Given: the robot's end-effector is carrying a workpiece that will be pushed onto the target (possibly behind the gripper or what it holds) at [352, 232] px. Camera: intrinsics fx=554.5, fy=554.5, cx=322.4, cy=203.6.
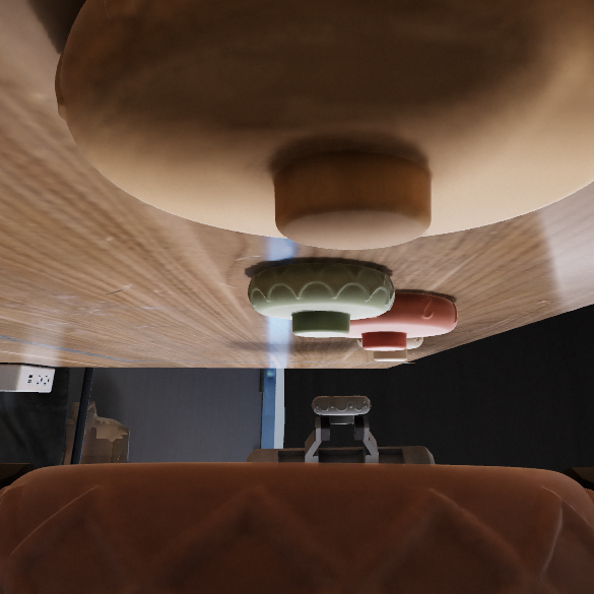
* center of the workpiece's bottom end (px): (301, 470)
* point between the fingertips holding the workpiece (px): (301, 506)
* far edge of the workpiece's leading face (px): (309, 475)
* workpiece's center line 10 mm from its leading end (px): (300, 556)
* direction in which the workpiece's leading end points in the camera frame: [0.01, -0.89, 0.45]
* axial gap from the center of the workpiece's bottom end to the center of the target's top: 35.4 mm
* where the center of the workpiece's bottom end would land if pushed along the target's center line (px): (305, 225)
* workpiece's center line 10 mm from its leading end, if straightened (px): (300, 554)

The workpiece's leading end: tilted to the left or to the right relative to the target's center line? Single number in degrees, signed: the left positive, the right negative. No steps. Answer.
0

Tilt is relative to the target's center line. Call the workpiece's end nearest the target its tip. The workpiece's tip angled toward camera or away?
away

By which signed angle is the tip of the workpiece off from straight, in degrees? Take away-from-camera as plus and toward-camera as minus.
+8°

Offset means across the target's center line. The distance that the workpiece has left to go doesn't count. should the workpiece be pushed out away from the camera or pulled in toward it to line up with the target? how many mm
pushed out away from the camera, 4.3 mm
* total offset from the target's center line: 8.8 mm
